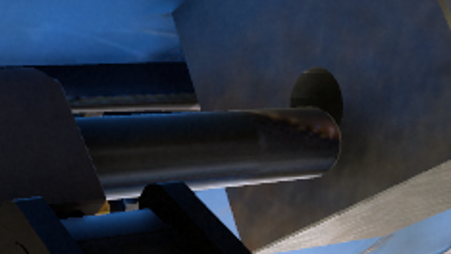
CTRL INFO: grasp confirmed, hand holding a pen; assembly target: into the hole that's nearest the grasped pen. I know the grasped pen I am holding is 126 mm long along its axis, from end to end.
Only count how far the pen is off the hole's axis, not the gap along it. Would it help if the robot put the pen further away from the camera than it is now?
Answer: Yes

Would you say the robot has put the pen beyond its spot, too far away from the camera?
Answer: No

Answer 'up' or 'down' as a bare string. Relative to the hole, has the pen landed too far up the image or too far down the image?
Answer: down

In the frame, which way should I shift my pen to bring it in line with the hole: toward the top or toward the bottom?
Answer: top
